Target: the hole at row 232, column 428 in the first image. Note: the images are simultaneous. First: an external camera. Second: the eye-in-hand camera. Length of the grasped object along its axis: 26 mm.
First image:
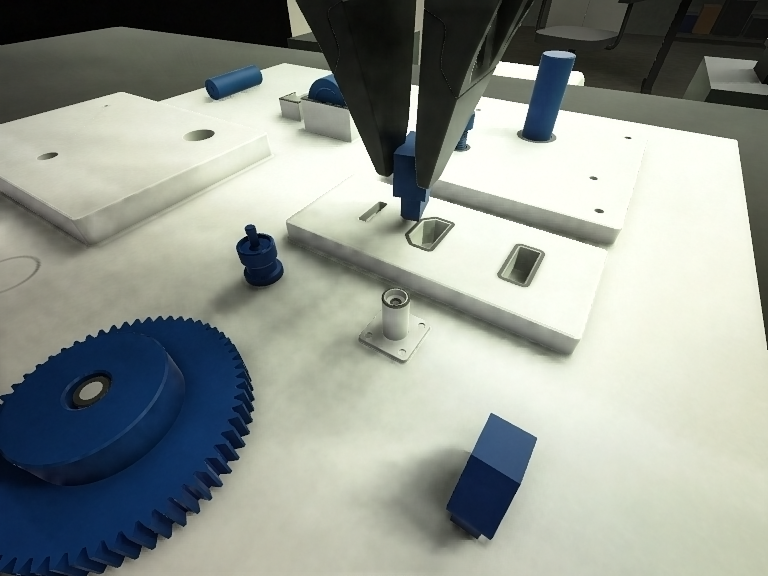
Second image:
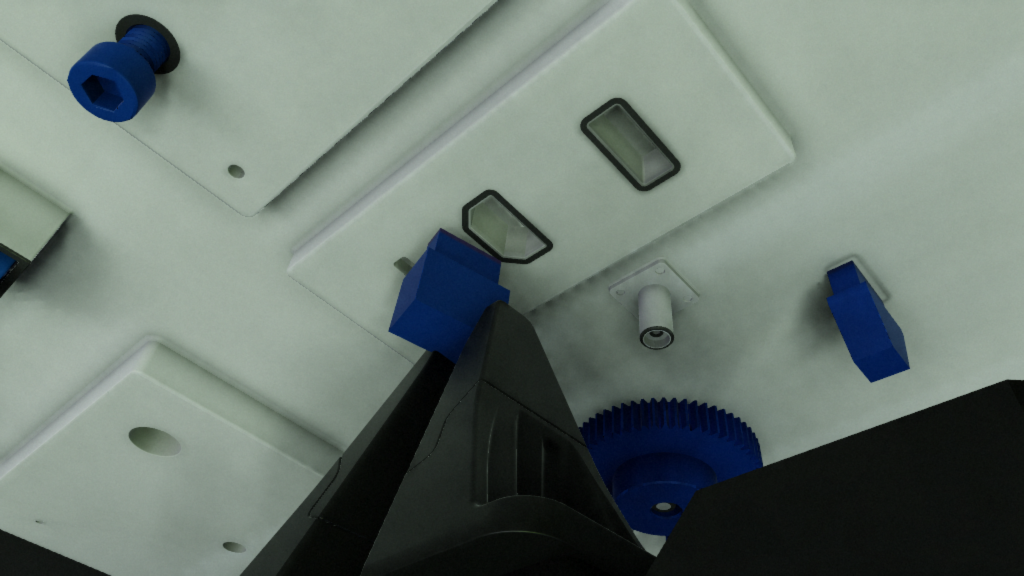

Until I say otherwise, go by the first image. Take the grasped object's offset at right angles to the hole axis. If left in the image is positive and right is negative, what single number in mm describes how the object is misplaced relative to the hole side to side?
+6.2 mm
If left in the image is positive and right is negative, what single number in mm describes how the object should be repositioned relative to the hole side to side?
-6.2 mm
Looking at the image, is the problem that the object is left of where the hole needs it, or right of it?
It's left of it.
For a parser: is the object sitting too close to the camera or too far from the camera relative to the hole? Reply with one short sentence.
It is too far from the camera.
